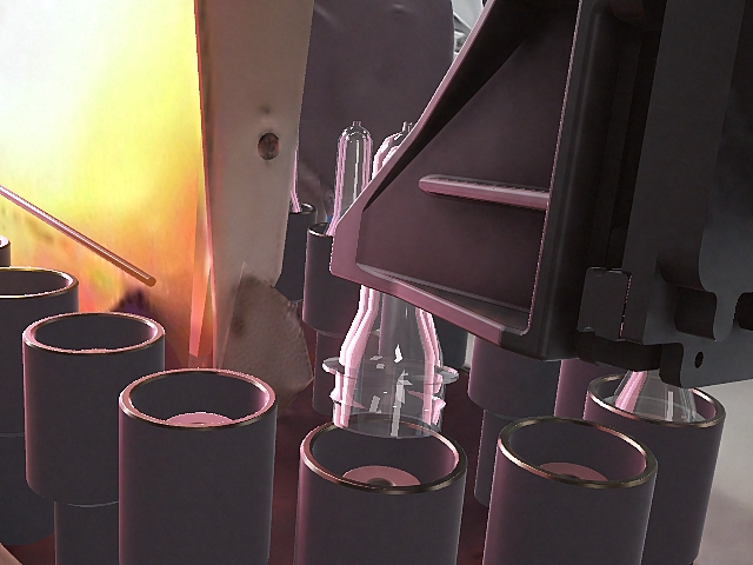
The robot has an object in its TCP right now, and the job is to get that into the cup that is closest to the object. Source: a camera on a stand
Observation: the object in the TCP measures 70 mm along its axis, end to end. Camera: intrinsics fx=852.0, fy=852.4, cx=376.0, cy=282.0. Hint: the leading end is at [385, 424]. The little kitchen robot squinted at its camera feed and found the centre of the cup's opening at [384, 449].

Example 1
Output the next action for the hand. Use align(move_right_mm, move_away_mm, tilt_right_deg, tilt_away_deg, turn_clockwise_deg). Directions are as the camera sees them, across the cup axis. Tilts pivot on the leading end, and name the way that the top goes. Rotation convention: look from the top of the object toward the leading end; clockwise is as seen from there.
align(0.1, -2.0, 0, -10, 0)
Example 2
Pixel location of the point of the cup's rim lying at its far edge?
[386, 420]
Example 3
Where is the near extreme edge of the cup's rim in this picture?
[381, 484]
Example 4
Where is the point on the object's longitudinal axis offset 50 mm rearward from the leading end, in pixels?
[403, 210]
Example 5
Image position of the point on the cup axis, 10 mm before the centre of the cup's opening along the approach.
[387, 409]
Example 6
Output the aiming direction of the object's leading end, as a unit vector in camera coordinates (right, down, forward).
[-0.08, 0.99, 0.07]
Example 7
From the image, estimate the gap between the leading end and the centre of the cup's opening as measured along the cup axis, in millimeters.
5.5 mm
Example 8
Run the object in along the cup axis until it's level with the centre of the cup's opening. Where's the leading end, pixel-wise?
[384, 445]
